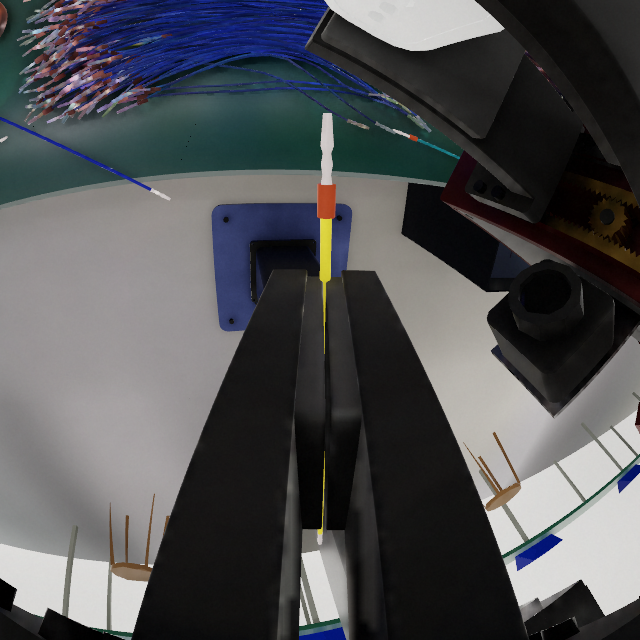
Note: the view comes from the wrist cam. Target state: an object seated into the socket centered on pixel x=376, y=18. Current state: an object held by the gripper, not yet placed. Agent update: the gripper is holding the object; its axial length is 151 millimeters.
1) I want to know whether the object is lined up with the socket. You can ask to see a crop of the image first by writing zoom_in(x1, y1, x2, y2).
zoom_in(170, 0, 510, 340)
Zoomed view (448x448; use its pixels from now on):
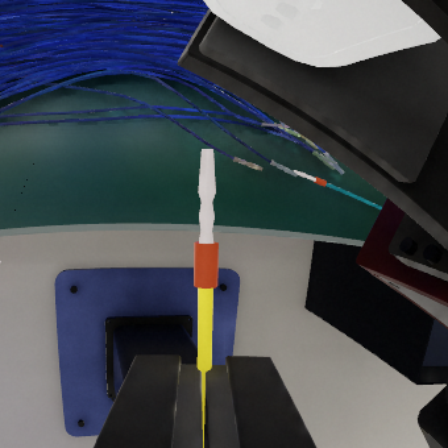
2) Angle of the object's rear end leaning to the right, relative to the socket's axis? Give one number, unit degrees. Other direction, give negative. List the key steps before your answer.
Leading end at (207, 149)
30 mm back along its center line: (204, 372)
If it were straight, that would be at (108, 360)
The difference has a component of 94.5 px to the right
At about 7.32 px/mm, that's 94.5 / 7.32 = 12.9 mm
Its rear end leans asin(12.9 / 30) = 25° that way, so its leading end points to the left
Final answer: 25
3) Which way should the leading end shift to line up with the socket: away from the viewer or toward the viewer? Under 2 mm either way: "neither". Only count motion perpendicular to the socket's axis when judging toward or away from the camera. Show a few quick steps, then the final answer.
Leading end at (207, 149), socket at (271, 24)
Gap along the axis ≈ 16.2 mm
Pushed straight in, it lands at (264, 47)
Its miss has a component of 24.2 px away from the viewer
Scale that way ≈ 3.51 px/mm
Offset = 24.2 / 3.51 = 6.9 mm
Final answer: toward
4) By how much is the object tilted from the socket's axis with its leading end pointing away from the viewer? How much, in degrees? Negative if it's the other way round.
-5
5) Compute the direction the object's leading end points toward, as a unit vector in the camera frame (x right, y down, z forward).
[0.01, -0.86, -0.51]
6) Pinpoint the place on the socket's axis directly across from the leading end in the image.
(207, 136)
